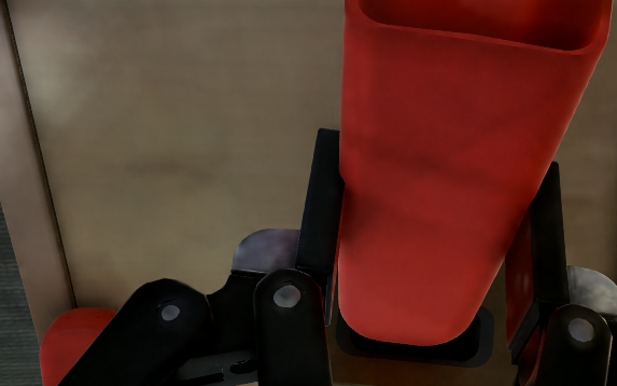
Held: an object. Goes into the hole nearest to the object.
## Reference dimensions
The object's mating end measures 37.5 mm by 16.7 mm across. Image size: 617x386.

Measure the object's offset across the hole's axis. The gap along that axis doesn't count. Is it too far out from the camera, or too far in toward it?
Too far in toward the camera, 2.2 mm.

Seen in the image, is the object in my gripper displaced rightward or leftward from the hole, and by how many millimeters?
Leftward, 4.7 mm

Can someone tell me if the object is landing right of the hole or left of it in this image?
It's landing left of it.
